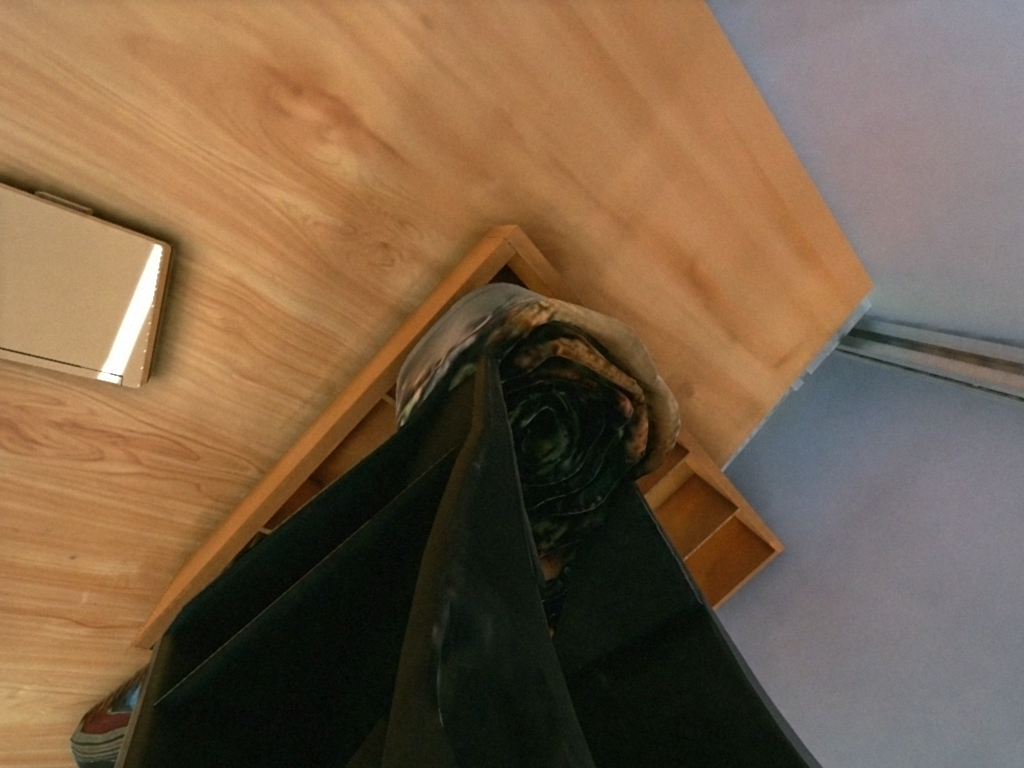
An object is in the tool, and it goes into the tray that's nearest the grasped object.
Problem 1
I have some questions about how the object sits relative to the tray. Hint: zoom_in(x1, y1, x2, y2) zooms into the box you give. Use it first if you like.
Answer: zoom_in(280, 90, 780, 590)
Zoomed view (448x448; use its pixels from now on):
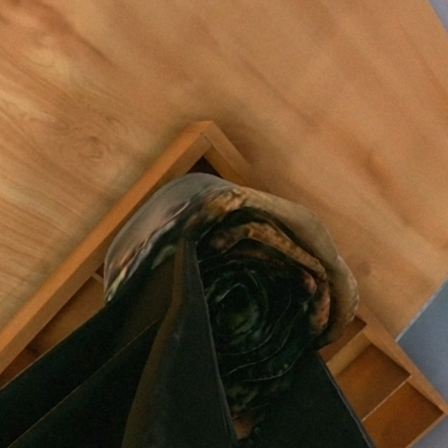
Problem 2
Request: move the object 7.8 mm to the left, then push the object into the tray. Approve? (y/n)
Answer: No. That move goes the wrong way. Move the object 7.8 mm to the right. Then guide it straight in.
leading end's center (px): [196, 263]
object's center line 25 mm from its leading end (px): [211, 284]
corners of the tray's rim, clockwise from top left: [211, 143], [306, 252], [207, 350], [93, 272]
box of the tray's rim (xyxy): [93, 143, 306, 350]
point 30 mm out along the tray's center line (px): [229, 286]
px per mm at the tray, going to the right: 1.8
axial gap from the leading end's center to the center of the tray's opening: 3.1 mm
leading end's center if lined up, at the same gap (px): [211, 263]
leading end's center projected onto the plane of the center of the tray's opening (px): [195, 261]
